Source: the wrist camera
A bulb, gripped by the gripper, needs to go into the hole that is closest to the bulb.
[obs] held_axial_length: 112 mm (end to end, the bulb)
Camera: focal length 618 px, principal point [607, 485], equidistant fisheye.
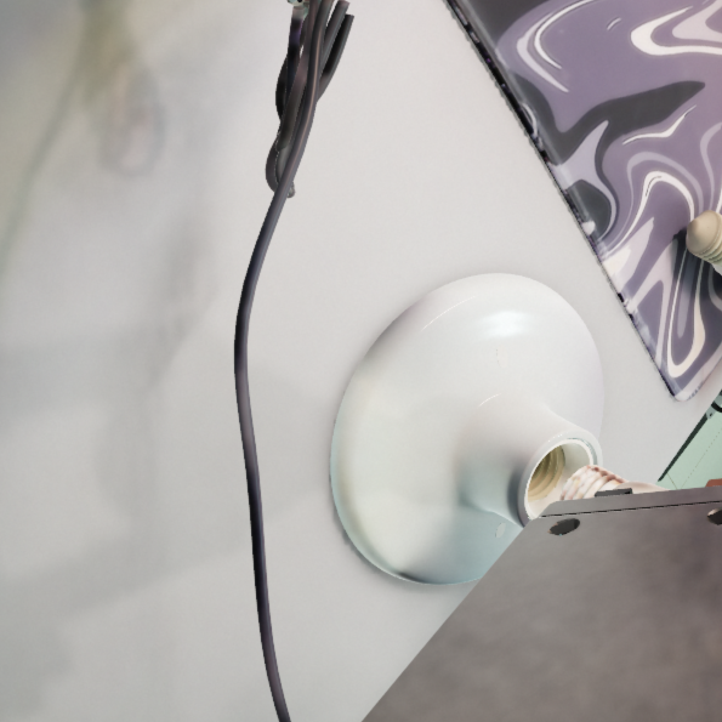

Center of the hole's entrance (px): [562, 484]
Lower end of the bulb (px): [568, 487]
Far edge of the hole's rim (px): [587, 498]
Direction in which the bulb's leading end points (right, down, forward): [-0.74, -0.40, 0.55]
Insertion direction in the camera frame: [-0.73, -0.39, 0.57]
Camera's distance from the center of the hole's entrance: 23.8 cm
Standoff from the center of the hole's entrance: 3 mm
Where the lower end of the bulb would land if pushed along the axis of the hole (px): [563, 484]
